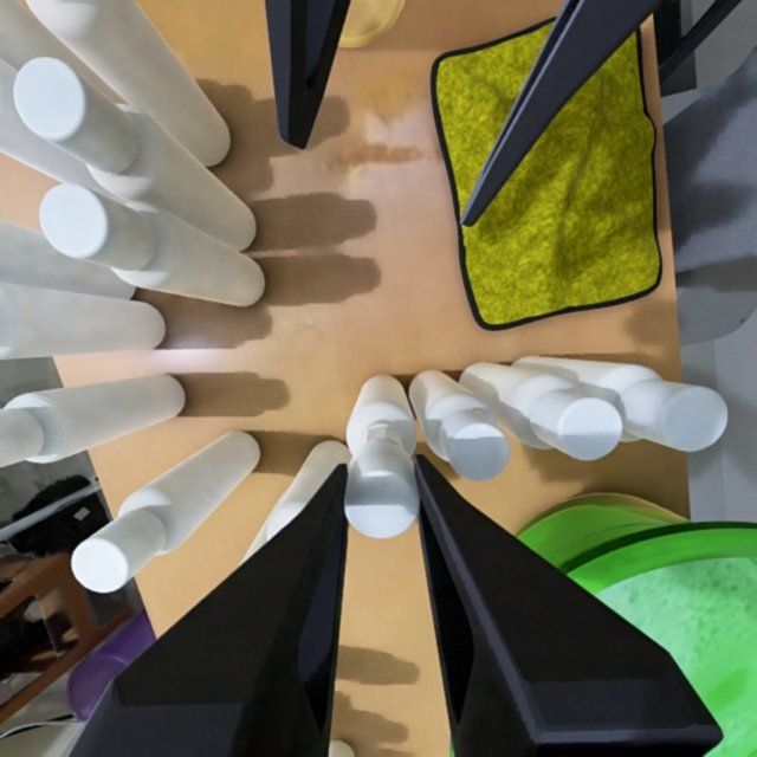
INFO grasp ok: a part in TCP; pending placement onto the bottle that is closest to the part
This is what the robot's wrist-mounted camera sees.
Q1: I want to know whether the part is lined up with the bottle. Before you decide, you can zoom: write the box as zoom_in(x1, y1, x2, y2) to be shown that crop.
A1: zoom_in(320, 410, 440, 530)
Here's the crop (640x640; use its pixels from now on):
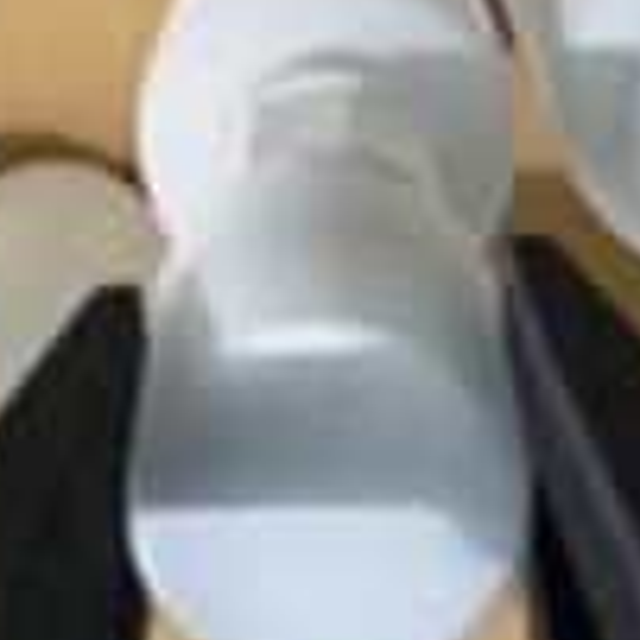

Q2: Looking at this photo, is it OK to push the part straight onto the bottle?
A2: Not yet. Tilt the part's rear end 5° toward the viewer, pivoting on its leading end. Shift the part 1.5 mm toward the viewer. Then guide it straight on.
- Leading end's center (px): [325, 320]
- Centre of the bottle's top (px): [326, 264]
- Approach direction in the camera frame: [0.02, -0.15, 0.99]
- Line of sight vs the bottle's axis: 23°
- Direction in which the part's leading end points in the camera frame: [0.00, -0.23, 0.97]
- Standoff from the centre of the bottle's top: 6.6 mm
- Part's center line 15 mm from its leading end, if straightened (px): [323, 423]
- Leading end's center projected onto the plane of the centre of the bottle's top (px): [326, 283]
